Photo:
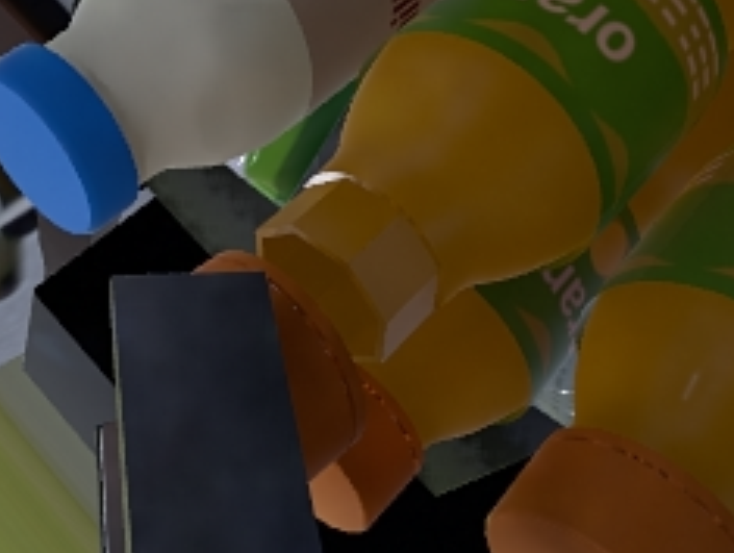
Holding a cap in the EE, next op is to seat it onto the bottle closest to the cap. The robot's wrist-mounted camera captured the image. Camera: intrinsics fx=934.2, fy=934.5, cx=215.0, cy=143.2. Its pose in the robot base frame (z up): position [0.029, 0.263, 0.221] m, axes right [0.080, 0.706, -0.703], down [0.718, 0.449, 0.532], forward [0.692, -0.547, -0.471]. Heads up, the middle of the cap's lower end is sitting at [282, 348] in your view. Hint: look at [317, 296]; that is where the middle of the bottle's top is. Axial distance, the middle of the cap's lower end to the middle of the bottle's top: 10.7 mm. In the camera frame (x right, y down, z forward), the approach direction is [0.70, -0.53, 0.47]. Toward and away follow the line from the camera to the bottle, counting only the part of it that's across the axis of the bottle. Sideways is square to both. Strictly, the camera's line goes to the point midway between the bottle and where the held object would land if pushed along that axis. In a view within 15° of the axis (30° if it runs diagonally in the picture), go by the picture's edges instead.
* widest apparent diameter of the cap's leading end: 232 px
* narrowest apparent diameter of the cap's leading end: 105 px
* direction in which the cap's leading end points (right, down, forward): [0.74, -0.43, 0.51]
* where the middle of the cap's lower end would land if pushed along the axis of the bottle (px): [330, 302]

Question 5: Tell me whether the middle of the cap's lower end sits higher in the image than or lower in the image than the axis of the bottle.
lower

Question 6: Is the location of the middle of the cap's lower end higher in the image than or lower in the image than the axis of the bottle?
lower

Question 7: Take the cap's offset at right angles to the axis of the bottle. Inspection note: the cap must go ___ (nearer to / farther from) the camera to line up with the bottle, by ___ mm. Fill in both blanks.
Farther from, 2 mm

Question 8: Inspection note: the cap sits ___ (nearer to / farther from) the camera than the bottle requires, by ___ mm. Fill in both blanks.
Nearer to, 2 mm

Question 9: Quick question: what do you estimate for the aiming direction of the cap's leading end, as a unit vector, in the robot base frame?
[0.11, 0.05, -0.99]

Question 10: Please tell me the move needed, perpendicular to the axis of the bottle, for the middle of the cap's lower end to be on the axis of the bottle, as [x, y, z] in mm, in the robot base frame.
[0.8, -2.6, 0.0]

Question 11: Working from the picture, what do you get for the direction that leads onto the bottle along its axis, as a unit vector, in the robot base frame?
[0.00, 0.00, -1.00]

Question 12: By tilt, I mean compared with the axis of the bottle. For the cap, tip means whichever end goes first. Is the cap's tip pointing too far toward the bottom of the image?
Yes

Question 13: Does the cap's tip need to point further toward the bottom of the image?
No

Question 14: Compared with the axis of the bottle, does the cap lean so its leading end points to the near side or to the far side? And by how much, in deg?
far side, 4.3°

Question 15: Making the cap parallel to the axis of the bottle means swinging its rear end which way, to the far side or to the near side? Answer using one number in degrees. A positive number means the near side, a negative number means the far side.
-4.3
